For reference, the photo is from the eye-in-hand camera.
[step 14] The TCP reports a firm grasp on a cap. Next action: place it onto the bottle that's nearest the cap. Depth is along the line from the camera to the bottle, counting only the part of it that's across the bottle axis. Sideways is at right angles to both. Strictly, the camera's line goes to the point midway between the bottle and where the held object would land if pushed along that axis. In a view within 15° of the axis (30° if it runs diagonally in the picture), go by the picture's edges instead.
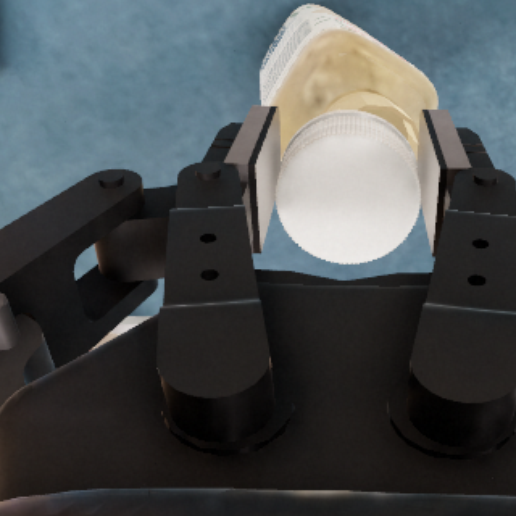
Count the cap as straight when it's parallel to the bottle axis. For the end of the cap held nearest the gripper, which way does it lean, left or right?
left

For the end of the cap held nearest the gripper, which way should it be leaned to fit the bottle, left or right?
right

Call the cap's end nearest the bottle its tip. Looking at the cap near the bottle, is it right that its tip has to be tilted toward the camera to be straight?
Yes

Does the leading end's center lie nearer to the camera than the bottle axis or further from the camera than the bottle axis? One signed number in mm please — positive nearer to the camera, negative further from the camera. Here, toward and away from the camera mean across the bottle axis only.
7
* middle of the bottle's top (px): (374, 153)
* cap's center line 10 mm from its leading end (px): (348, 188)
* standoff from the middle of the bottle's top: 24 mm
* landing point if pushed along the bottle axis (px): (337, 149)
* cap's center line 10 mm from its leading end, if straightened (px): (354, 188)
